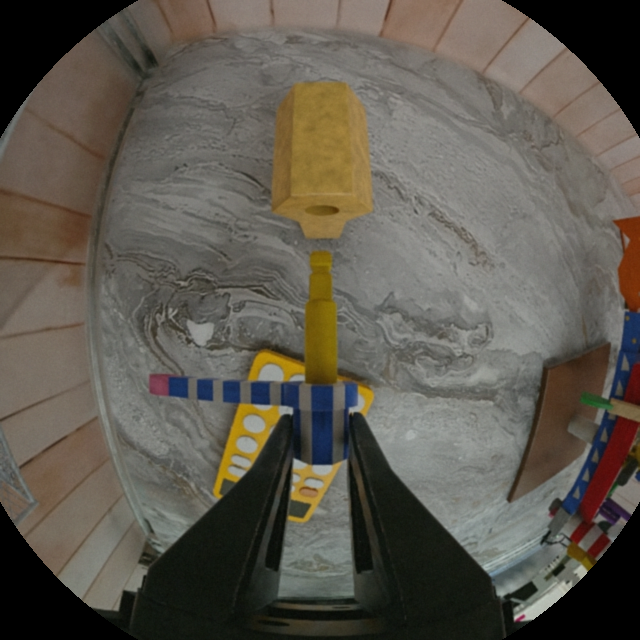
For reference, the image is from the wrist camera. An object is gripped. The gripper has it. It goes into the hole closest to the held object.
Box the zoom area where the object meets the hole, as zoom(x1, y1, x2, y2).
zoom(220, 170, 420, 370)
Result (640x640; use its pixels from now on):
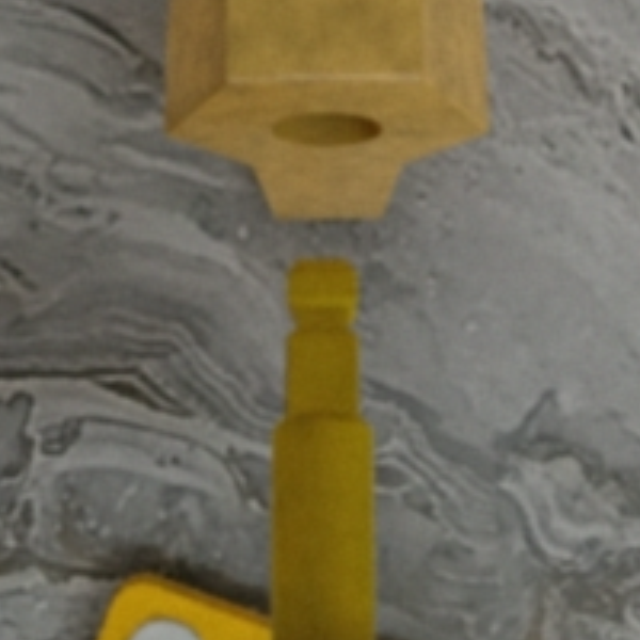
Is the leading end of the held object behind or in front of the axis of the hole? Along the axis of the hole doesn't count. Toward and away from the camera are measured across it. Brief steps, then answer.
Leading end at (322, 267), hole at (326, 130)
Gap along the axis ≈ 19.5 mm
Pushed straight in, it lands at (321, 121)
Its miss has a component of 8.9 px toward the viewer
Scale that way ≈ 2.34 px/mm
Offset = 8.9 / 2.34 = 3.8 mm
Answer: in front
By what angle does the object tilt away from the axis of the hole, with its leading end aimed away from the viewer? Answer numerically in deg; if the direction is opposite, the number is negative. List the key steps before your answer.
If it were straight, the object would be seen about 82° from end-on
It's seen about 66° from end-on
Its rear end leans 82 - 66 = 16° toward the viewer, so its leading end points away from the viewer
Answer: 16
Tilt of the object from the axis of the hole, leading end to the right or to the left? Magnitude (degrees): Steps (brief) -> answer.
Leading end at (322, 267)
30 mm back along its center line: (322, 505)
If it were straight, that would be at (323, 505)
The difference has a component of 0.6 px to the left
At about 8.21 px/mm, that's 0.6 / 8.21 = 0.1 mm
Its rear end leans asin(0.1 / 30) = 0° that way
Answer: 0°
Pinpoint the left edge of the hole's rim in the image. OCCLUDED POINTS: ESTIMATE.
(271, 131)
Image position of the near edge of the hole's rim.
(326, 112)
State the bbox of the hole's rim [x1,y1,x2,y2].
[271, 112, 382, 146]
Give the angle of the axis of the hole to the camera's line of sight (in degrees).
72°
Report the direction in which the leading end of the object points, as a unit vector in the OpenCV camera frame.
[0.00, -0.99, 0.16]
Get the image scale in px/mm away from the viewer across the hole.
2.3
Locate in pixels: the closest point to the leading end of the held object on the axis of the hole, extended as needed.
(327, 272)
